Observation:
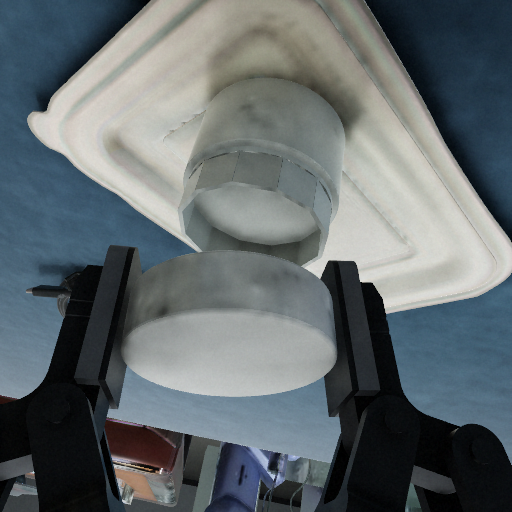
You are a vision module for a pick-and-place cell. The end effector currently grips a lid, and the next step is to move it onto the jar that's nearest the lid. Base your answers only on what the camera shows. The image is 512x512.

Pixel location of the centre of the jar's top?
(251, 234)

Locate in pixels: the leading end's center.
(231, 306)

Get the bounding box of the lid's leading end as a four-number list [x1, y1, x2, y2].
[130, 248, 331, 347]

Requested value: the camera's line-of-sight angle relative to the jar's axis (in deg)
55 degrees

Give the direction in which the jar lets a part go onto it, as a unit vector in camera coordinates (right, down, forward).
[0.17, -0.83, 0.54]

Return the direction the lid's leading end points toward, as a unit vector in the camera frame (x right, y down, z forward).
[0.01, -0.82, 0.57]

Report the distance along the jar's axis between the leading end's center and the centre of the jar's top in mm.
28.2 mm

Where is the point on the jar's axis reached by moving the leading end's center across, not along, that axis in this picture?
(234, 315)

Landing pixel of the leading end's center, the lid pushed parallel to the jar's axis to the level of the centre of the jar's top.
(250, 224)

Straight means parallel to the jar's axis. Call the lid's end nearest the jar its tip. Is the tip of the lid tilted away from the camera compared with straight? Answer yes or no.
yes

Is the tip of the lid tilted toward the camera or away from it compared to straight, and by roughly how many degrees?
Away from the camera, 3°

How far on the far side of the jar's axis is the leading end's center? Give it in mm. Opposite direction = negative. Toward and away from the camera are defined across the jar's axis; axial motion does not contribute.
-5.2

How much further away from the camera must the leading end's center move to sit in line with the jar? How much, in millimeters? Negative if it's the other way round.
5.2

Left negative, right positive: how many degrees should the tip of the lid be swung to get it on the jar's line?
9°
